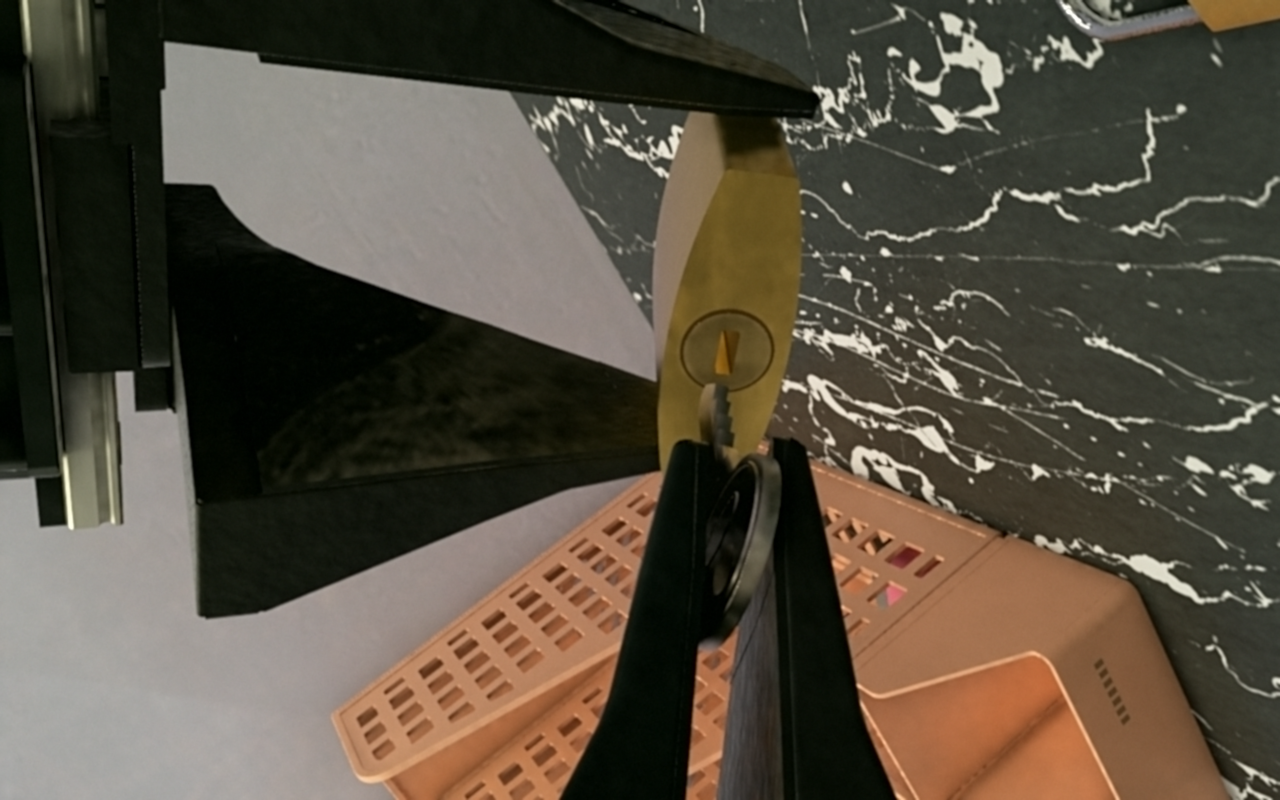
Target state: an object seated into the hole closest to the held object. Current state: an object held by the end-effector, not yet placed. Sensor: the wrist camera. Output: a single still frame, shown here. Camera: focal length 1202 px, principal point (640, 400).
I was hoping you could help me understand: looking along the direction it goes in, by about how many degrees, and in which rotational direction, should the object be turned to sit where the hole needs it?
11° counterclockwise
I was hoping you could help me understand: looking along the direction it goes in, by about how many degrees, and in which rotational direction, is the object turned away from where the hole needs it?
11° clockwise
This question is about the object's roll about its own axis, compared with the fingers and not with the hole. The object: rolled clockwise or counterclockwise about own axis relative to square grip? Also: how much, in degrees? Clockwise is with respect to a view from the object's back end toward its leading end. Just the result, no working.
12 degrees clockwise
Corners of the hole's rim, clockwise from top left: (722, 329), (740, 331), (732, 375), (714, 373)
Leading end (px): (710, 392)
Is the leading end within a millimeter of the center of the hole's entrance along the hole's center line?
No
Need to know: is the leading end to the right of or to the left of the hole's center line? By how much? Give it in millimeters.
2.8 mm left
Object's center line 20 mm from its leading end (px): (720, 481)
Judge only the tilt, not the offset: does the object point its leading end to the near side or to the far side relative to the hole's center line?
Far side
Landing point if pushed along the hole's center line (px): (704, 351)
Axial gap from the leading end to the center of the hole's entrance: 10.4 mm
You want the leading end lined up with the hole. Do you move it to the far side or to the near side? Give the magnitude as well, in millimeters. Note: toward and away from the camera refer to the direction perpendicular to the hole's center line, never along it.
0.6 mm to the far side
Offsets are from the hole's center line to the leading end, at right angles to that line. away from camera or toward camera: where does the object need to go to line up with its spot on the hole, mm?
away from camera, 0.6 mm
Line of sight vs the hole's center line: 28 degrees
